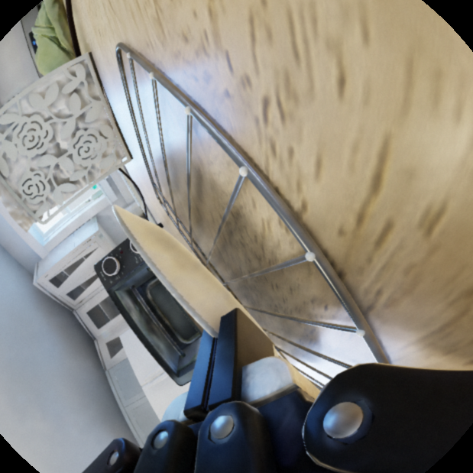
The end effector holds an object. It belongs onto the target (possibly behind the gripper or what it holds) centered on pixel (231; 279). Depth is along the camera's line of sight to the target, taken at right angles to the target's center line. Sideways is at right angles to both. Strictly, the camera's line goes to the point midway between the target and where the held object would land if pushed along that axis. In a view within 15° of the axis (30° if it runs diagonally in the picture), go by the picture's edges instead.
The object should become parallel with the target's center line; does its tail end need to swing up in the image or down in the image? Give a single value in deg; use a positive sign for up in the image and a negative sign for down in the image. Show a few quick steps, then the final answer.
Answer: Leading end at (215, 288)
10 mm back along its center line: (205, 297)
If it were straight, that would be at (204, 296)
The difference has a component of 1.6 px down in the image
At about 1.43 px/mm, that's 1.6 / 1.43 = 1.1 mm
Its tail end leans asin(1.1 / 10) = 6° that way, so its leading end points up in the image
Answer: 6
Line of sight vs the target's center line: 80 deg
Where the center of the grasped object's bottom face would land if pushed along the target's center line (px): (227, 279)
